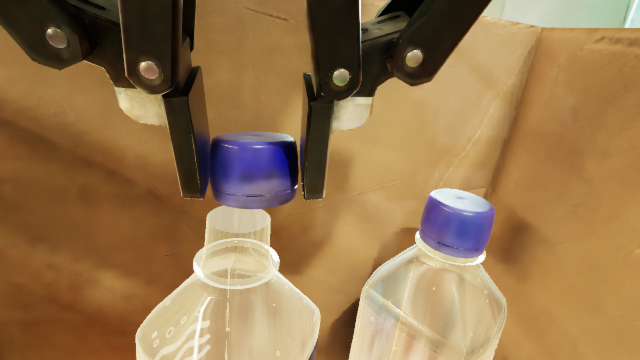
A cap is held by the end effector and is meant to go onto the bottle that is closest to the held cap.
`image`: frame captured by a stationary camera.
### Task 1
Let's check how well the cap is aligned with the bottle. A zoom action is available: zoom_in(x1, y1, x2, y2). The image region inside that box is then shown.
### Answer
zoom_in(180, 70, 350, 240)
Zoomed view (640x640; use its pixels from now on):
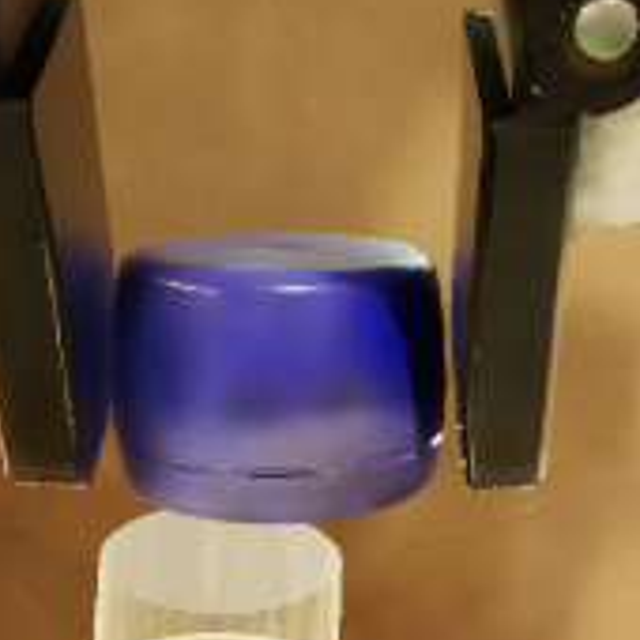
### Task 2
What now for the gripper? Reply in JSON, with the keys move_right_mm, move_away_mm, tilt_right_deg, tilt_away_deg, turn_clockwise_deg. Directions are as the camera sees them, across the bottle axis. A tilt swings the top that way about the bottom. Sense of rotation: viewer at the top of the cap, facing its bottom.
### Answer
{"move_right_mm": -5.5, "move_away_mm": -1.2, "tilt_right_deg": 4, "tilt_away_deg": -6, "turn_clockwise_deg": 0}
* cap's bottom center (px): [283, 474]
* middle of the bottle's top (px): [222, 554]
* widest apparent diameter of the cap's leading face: 315 px
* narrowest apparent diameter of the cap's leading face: 94 px
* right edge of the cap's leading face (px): [438, 471]
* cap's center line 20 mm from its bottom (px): [281, 268]
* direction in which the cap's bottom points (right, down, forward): [-0.04, 0.97, 0.26]
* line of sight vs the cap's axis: 72°
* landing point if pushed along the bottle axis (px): [279, 550]
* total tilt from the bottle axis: 7°
